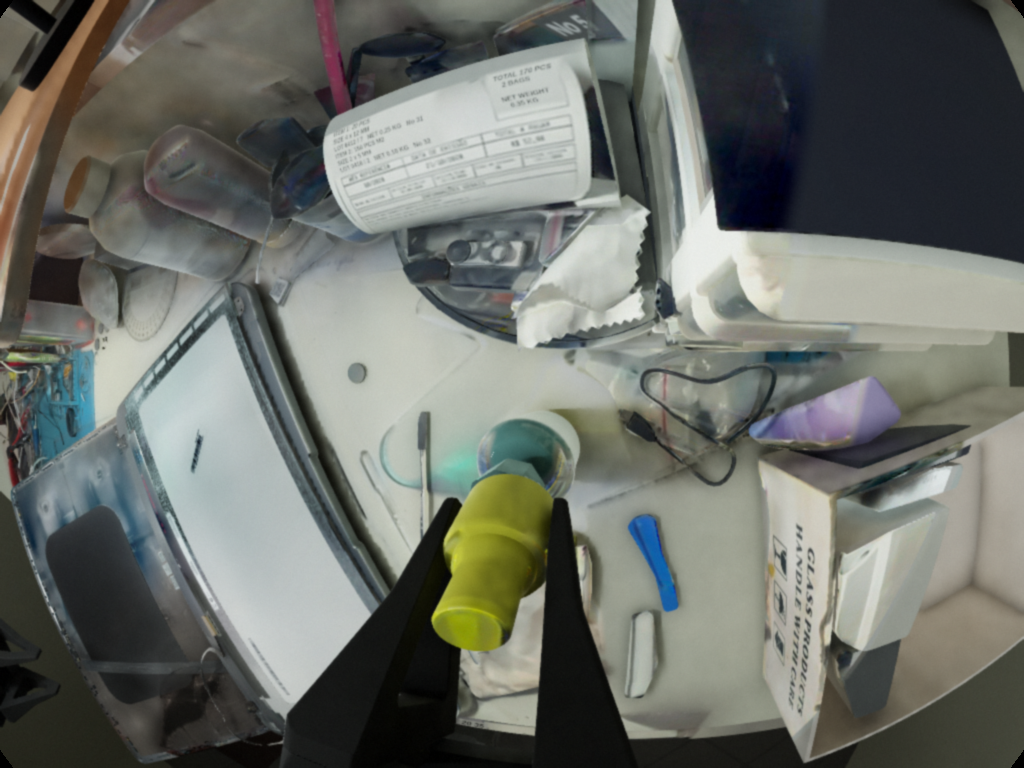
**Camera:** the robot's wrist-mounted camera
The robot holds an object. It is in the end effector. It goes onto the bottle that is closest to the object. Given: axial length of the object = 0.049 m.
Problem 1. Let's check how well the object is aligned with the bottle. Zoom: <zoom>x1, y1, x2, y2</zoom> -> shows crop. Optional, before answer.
<zoom>340, 440, 630, 730</zoom>
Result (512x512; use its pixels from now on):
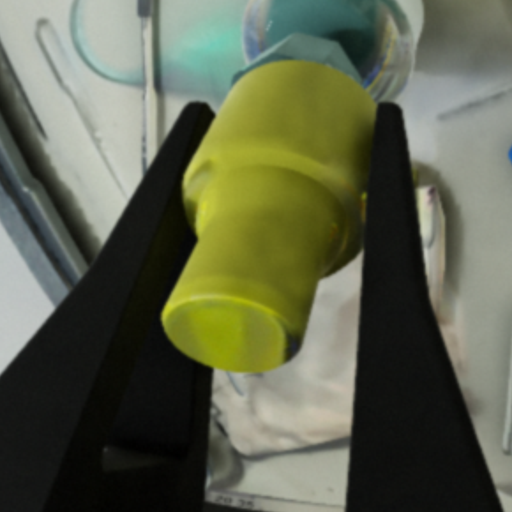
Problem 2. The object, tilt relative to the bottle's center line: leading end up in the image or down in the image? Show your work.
Leading end at [304, 131]
30 mm back along its center line: [264, 243]
If it were straight, that would be at [262, 195]
The difference has a component of 50.9 px down in the image
At about 6.57 px/mm, that's 50.9 / 6.57 = 7.7 mm
Its tail end leans asin(7.7 / 30) = 15° that way, so its leading end points up in the image
Answer: Up
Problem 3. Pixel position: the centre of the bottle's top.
[284, 114]
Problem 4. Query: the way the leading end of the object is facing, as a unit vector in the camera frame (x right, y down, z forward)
[0.18, -0.26, 0.95]
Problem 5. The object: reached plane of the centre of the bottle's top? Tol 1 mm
No
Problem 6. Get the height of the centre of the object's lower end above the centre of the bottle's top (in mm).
10.2 mm
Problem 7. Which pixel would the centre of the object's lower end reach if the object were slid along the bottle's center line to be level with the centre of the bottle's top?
[314, 115]
